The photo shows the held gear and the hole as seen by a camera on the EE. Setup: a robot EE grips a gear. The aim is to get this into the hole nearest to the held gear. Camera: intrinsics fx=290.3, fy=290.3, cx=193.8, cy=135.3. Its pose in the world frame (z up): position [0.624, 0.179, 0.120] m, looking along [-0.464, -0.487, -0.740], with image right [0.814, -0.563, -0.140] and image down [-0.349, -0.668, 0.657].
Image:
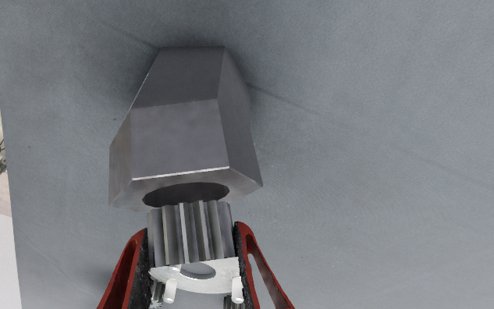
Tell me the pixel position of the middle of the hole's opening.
x=186, y=196

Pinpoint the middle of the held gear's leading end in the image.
x=188, y=209

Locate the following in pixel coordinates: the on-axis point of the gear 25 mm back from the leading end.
x=194, y=261

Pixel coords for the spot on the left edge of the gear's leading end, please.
x=146, y=214

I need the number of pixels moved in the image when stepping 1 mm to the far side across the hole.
0.5

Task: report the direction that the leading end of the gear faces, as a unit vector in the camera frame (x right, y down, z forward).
[-0.12, -0.91, 0.39]

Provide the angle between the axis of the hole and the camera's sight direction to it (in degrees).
74°

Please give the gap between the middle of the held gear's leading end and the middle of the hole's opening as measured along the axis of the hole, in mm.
4.5 mm

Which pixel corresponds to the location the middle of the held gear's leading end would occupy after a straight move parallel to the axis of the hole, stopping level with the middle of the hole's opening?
x=187, y=200

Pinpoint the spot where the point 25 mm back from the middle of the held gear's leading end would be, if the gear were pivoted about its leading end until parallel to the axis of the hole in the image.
x=193, y=261

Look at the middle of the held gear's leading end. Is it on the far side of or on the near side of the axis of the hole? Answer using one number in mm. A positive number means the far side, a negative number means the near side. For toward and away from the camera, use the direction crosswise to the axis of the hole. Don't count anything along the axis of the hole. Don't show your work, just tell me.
6.8

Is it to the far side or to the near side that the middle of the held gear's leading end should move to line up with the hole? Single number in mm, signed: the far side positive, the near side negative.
-6.8

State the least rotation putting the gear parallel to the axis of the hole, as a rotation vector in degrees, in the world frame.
[-3, 2, 1]

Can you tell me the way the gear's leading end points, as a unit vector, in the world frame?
[0.04, 0.48, -0.87]

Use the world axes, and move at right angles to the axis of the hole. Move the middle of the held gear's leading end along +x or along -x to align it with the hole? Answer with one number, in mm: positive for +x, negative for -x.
3.6

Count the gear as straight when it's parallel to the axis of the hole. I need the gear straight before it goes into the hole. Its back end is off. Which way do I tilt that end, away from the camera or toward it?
Toward the camera.

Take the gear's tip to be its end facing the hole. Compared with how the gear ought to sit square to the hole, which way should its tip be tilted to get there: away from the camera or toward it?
Away from the camera
